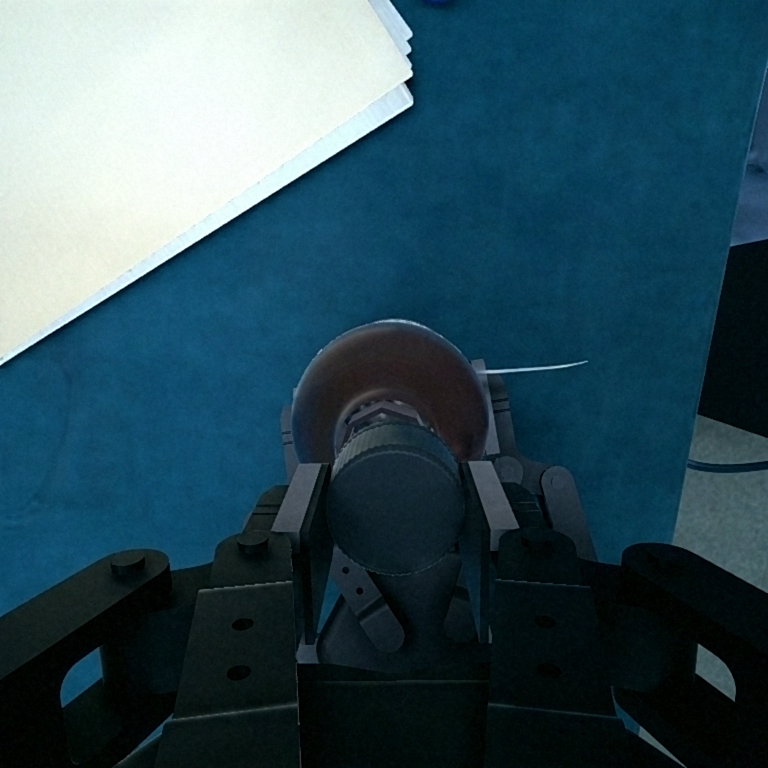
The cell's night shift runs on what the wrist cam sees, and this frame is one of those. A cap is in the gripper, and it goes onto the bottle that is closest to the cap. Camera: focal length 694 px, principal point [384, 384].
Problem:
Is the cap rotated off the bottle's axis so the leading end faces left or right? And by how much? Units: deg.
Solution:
0 degrees
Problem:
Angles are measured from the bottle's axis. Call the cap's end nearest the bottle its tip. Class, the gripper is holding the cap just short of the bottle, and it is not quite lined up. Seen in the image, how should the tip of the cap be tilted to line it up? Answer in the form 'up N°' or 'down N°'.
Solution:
down 7°
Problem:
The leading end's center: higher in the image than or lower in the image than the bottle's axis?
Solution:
lower
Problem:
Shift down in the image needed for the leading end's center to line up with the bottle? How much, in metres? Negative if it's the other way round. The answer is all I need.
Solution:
-0.0031
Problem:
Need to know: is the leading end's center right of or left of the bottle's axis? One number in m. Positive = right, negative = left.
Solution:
0.0026
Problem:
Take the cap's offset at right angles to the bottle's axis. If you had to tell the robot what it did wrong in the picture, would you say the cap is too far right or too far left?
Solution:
I'd say it's too far right.
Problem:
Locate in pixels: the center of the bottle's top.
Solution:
[385, 454]
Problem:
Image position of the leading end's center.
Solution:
[395, 480]
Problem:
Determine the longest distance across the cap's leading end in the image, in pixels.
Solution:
128
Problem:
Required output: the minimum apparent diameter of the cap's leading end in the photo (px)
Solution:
120
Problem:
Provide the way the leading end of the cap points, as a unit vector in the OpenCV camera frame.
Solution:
[0.02, -0.22, 0.97]
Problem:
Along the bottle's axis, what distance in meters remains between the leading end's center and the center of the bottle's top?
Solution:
Hard to tell when looking along the axis: roughly 0.0070 to 0.0260 m. A look from the side would settle it.
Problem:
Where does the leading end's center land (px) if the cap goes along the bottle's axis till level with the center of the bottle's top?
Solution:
[396, 467]
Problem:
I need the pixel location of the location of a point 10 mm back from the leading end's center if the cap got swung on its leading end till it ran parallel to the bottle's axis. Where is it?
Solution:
[395, 491]
